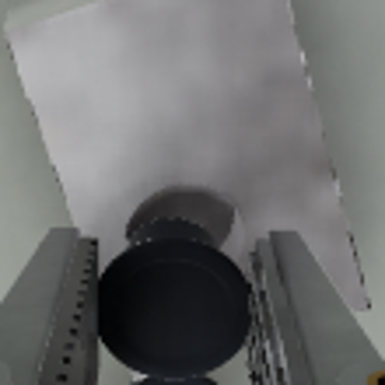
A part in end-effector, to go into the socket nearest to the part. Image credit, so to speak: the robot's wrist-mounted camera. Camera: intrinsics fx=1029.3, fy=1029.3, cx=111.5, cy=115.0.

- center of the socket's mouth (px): (184, 239)
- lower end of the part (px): (172, 259)
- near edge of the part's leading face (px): (161, 217)
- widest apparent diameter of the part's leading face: 97 px
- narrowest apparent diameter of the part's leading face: 85 px
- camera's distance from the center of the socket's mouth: 18.7 cm
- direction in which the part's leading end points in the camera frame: [0.05, -0.36, 0.93]
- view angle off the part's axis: 29°
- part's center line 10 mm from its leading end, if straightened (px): (179, 288)
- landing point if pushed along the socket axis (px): (165, 230)

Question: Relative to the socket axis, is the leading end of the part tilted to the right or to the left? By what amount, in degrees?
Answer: 7° right

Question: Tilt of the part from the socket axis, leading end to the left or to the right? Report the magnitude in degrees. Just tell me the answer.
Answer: 7° right

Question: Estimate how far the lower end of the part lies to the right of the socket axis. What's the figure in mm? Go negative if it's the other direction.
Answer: -2.9

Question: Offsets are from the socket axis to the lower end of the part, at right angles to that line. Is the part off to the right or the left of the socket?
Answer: It's off to the left.

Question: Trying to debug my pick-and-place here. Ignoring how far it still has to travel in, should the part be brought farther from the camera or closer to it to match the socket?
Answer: Farther

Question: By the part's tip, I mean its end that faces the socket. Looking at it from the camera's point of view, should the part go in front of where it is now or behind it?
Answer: behind
